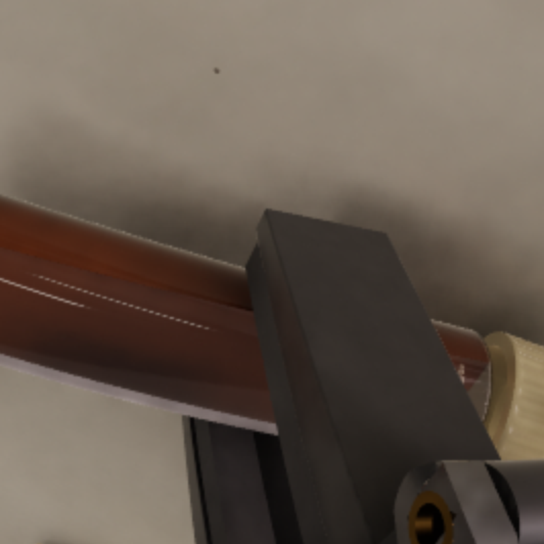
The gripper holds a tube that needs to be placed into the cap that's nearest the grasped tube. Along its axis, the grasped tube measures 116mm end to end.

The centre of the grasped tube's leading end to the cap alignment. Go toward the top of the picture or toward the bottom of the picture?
down

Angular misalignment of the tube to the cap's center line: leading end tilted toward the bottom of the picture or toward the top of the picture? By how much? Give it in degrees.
5 degrees up

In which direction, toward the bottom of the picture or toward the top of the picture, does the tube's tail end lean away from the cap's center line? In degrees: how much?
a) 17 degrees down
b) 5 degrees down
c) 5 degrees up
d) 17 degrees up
b

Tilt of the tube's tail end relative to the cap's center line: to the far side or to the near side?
near side

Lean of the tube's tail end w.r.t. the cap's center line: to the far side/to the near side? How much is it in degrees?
11 degrees to the near side
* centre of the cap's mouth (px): (473, 411)
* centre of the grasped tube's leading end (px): (453, 396)
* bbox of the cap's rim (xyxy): [442, 346, 507, 479]
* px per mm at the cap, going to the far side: 1.8
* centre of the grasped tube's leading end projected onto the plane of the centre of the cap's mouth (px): (475, 403)
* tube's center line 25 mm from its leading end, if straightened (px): (335, 357)
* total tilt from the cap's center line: 13 degrees
